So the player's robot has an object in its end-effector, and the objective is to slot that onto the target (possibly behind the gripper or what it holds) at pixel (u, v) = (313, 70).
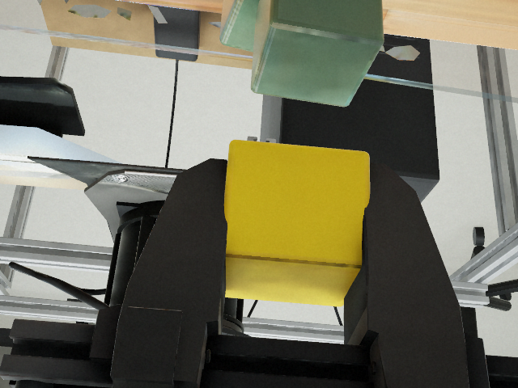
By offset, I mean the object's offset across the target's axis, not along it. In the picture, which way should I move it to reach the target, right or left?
right

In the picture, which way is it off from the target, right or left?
left

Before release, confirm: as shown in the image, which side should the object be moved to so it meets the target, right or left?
Right

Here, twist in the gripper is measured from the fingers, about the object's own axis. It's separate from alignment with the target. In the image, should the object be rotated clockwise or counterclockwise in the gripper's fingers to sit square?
counterclockwise

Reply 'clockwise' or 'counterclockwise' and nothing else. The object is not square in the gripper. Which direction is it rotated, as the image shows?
clockwise

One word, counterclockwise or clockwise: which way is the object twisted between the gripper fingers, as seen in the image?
clockwise

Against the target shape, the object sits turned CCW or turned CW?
CCW

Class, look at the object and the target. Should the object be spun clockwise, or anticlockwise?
clockwise

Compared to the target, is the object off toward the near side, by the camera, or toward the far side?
Toward the near side, 3.8 mm.

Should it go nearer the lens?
No
